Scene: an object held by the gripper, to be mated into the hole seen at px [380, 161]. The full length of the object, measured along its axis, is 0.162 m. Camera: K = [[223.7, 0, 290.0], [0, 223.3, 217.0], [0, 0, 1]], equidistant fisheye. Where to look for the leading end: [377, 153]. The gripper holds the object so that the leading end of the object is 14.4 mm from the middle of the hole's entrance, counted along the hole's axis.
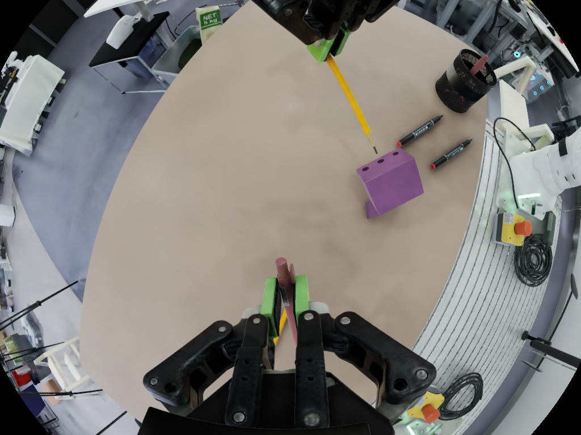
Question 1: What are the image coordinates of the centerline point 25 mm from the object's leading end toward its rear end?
[368, 133]

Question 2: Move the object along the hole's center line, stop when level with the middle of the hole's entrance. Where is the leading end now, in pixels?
[381, 164]

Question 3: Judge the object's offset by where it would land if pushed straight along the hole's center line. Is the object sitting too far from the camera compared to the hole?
No

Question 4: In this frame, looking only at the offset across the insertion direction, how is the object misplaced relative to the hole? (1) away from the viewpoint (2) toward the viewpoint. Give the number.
2
